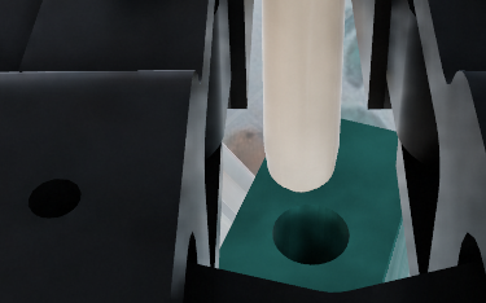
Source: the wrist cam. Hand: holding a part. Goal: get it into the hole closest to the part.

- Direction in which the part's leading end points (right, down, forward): [0.00, 0.84, 0.54]

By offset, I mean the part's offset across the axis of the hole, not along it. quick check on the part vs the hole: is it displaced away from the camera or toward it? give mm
toward the camera, 1.6 mm

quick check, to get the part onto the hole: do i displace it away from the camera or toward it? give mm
away from the camera, 1.6 mm
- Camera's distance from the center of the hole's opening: 15.5 cm
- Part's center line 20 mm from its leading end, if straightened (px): (303, 79)
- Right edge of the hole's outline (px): (349, 235)
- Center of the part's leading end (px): (300, 180)
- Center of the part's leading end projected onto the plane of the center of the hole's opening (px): (299, 240)
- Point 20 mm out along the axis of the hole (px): (314, 142)
